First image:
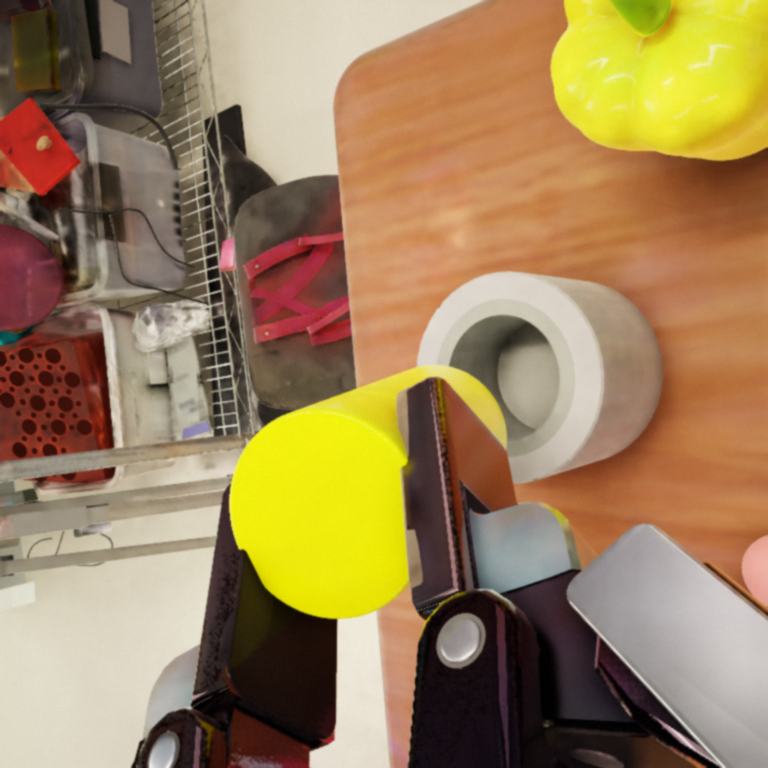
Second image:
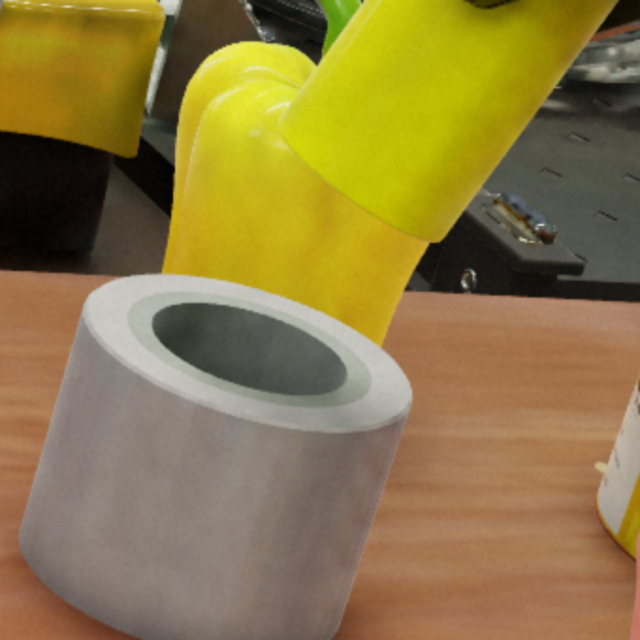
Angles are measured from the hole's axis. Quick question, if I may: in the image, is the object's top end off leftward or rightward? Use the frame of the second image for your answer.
It is off 18.2° rightward.
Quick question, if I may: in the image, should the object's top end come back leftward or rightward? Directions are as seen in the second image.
It should come back 18.2° leftward.
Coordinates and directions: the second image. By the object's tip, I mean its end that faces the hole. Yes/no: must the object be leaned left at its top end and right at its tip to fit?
yes
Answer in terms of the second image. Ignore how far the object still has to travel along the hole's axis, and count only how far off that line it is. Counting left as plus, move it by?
8 mm
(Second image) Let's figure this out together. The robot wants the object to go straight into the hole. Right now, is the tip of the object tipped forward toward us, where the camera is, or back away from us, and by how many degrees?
Forward toward us, 6.4 degrees.
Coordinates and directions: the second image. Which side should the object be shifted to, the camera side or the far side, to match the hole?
The far side, 7 mm.
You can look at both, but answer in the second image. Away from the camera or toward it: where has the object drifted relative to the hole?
Toward it
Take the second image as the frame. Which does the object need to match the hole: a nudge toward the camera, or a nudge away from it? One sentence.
It needs a nudge away from the camera.
